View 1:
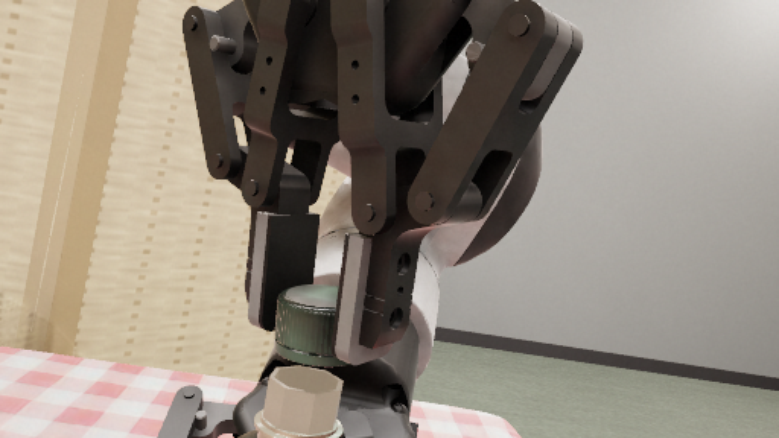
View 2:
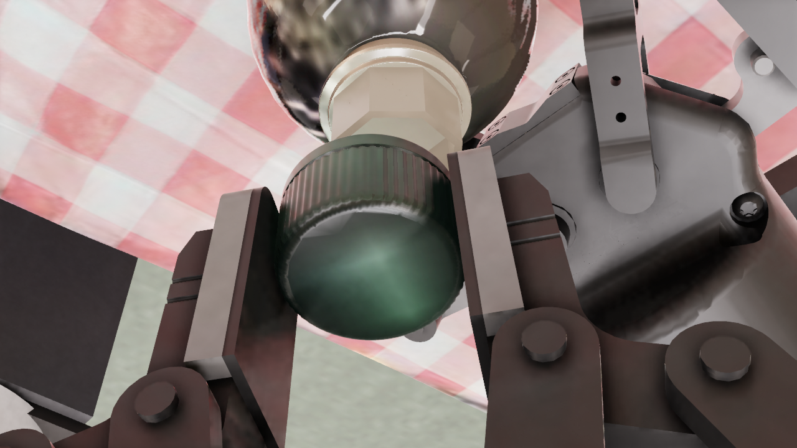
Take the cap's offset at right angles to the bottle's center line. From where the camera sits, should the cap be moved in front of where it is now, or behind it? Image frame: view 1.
behind
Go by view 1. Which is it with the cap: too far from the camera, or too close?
Too close to the camera, 3 mm.
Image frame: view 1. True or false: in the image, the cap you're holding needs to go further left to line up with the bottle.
True
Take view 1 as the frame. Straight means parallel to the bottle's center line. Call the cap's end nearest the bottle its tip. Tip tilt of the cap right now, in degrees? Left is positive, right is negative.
-4°
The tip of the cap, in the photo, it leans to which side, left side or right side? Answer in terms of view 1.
right
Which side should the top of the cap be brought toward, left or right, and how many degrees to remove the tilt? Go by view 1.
Right, 4°
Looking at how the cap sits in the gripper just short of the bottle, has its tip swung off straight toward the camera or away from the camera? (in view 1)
Its tip has swung 3° away from the camera.
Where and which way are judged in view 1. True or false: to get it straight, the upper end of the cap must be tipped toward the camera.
False
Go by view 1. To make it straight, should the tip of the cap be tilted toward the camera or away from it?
The tip should be tilted 3° toward the camera.
